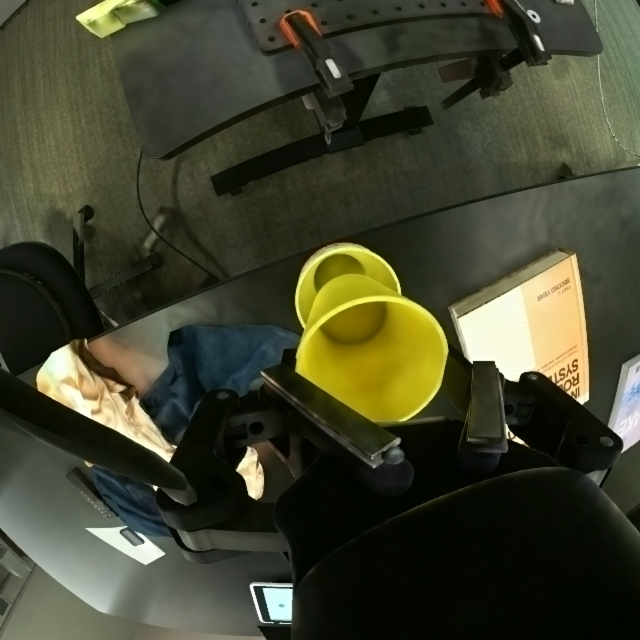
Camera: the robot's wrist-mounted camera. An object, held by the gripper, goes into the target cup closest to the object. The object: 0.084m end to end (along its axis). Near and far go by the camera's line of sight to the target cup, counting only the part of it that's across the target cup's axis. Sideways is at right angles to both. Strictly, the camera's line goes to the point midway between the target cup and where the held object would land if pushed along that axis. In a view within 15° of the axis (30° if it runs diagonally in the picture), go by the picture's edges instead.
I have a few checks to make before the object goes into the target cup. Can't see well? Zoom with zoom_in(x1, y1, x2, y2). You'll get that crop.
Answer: zoom_in(250, 210, 480, 440)
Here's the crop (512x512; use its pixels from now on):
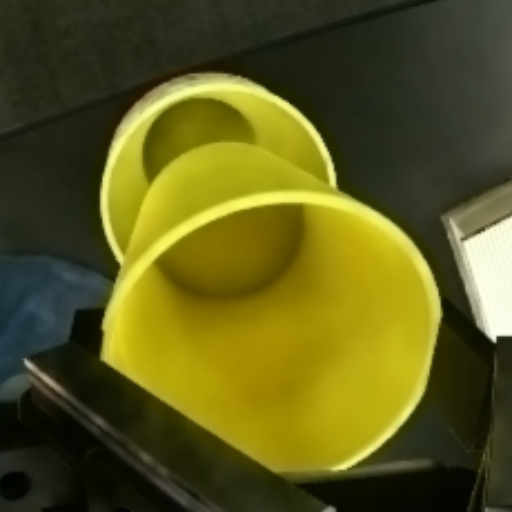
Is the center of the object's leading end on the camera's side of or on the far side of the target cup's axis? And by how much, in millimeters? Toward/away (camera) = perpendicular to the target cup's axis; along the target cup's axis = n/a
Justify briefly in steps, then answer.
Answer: Leading end at (224, 223), target cup at (221, 203)
Gap along the axis ≈ 3.0 mm
Pushed straight in, it lands at (223, 220)
Its miss has a component of 17.4 px away from the camera
Scale that way ≈ 2.91 px/mm
Offset = 17.4 / 2.91 = 6.0 mm
Answer: 6.0 mm to the far side
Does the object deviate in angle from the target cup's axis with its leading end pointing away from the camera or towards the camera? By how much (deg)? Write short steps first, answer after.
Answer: Leading end at (224, 223)
50 mm back along its center line: (250, 292)
If it were straight, that would be at (246, 279)
The difference has a component of 14.1 px away from the camera
At about 3.52 px/mm, that's 14.1 / 3.52 = 4.0 mm
Its rear end leans asin(4.0 / 50) = 5° that way, so its leading end points towards the camera
Answer: 5° towards
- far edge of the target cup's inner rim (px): (258, 299)
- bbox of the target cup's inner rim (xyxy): [107, 91, 329, 306]
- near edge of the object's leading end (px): (194, 147)
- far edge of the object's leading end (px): (252, 293)
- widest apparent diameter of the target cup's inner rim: 224 px
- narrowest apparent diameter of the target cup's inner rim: 211 px
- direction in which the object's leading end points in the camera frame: [-0.05, -0.39, 0.92]
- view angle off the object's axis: 23°
